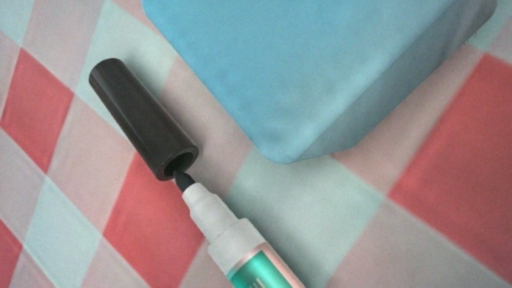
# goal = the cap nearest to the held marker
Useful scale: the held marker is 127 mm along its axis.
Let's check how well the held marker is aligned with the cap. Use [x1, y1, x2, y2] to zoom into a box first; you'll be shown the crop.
[110, 140, 220, 250]
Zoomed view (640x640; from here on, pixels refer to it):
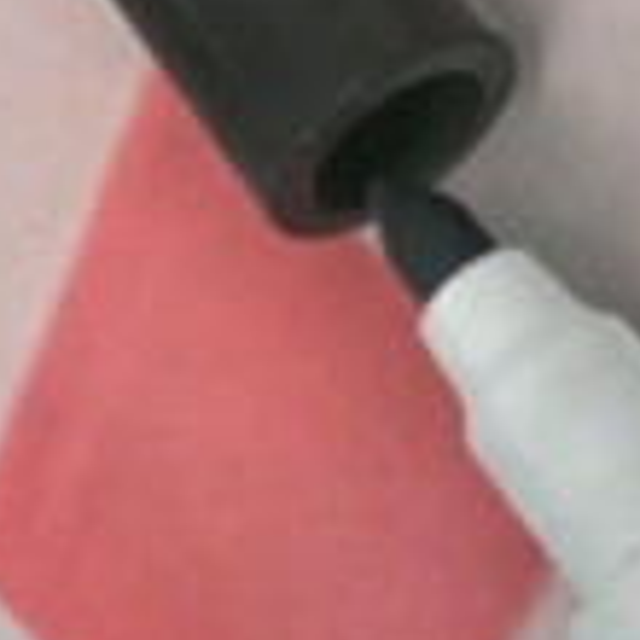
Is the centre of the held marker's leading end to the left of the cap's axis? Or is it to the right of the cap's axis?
left
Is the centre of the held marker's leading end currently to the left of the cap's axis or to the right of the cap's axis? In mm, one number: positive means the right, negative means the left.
-2
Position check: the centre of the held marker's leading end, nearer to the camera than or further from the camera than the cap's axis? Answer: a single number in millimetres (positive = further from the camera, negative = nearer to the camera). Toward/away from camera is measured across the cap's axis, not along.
-1
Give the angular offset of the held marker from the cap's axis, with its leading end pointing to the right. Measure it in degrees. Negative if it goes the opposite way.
-1
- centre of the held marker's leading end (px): [380, 177]
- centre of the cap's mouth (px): [400, 141]
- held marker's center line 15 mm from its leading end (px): [547, 384]
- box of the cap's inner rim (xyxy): [314, 70, 483, 210]
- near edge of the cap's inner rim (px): [374, 107]
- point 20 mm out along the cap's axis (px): [622, 420]
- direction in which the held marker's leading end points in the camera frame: [-0.64, -0.69, 0.34]
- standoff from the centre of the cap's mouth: 1 mm
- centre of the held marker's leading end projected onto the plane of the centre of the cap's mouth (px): [366, 160]
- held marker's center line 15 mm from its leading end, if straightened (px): [545, 387]
